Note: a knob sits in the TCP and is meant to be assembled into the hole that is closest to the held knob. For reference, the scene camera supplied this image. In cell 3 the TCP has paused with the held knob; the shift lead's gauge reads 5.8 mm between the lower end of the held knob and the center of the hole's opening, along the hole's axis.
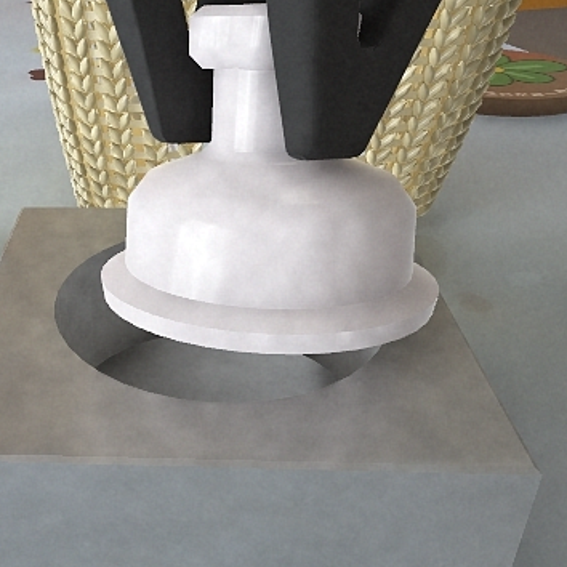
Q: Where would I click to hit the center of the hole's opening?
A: [217, 299]

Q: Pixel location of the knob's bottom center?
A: [263, 289]

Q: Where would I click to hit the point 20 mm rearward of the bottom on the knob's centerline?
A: [269, 167]

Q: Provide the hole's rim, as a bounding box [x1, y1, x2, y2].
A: [54, 228, 387, 402]

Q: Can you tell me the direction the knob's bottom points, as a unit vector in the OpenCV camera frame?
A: [0.01, 0.94, 0.33]

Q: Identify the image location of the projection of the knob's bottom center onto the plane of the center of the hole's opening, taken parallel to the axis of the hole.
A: [261, 319]

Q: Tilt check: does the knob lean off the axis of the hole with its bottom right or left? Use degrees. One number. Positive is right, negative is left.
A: 0.7

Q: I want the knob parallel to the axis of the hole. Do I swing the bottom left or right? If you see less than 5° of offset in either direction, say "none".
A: none

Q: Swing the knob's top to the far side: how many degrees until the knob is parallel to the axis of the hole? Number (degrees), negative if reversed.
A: -11.4

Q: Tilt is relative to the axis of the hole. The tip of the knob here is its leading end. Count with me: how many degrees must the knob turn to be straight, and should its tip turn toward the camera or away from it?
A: 11.4 degrees, away from the camera.

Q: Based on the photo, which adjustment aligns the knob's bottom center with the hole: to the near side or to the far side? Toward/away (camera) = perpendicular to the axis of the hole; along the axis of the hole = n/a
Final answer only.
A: Far side

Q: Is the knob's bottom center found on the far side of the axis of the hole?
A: No

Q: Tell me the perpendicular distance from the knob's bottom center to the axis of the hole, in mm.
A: 9.5
